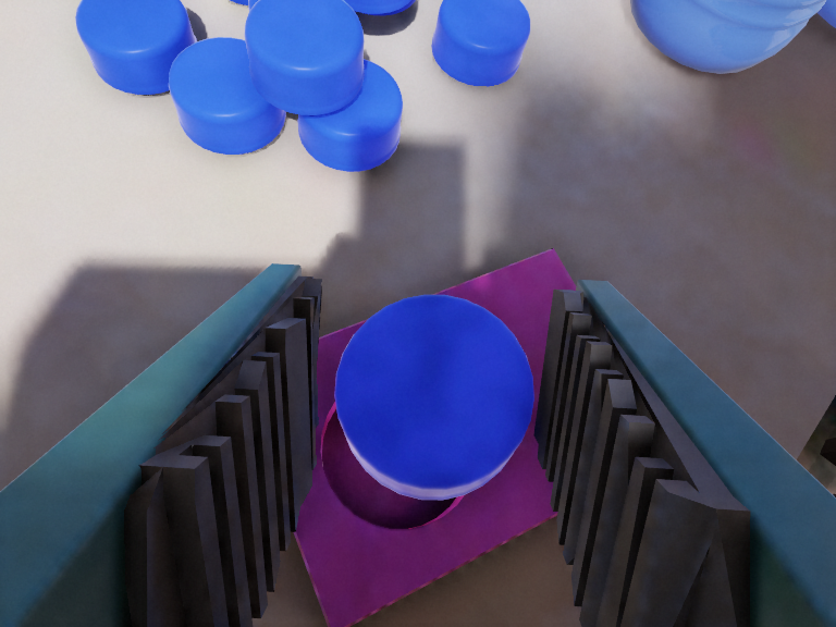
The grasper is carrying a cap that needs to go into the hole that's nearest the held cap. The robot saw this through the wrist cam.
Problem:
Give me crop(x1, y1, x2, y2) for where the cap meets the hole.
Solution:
crop(240, 260, 560, 580)
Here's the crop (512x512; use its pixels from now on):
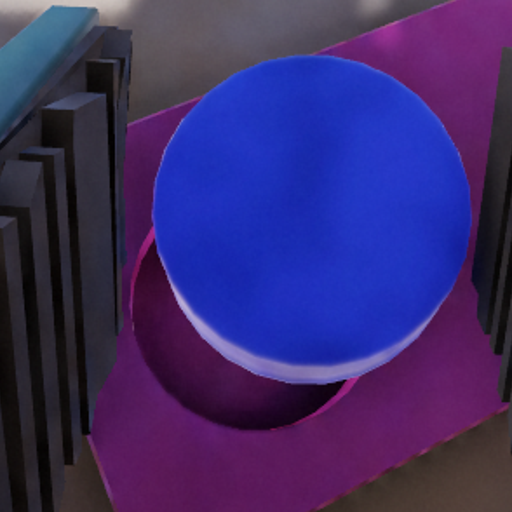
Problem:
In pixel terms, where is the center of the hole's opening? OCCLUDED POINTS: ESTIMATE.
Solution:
(258, 294)
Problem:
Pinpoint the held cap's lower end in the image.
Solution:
(308, 232)
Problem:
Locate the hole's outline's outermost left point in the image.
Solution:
(129, 291)
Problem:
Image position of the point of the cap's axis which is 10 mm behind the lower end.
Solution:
(311, 206)
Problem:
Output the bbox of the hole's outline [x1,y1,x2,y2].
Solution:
[130, 172, 382, 430]
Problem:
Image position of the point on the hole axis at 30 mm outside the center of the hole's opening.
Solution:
(290, 247)
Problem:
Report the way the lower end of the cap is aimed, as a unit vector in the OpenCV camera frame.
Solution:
[0.00, 0.39, 0.92]
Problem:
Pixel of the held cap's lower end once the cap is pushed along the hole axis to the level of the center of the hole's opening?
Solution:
(276, 277)
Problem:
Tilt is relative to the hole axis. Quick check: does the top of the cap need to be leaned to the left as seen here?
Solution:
No.
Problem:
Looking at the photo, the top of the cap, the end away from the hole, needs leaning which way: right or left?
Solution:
right
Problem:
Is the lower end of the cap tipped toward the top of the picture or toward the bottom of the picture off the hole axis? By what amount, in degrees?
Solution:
down, 1°
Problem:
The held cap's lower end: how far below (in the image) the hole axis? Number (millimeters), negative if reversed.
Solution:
-2.2
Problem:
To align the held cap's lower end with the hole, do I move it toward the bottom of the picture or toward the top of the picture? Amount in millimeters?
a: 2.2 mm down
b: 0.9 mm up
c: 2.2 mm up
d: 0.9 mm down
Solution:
a
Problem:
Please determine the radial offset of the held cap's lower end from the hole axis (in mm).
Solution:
3.2 mm
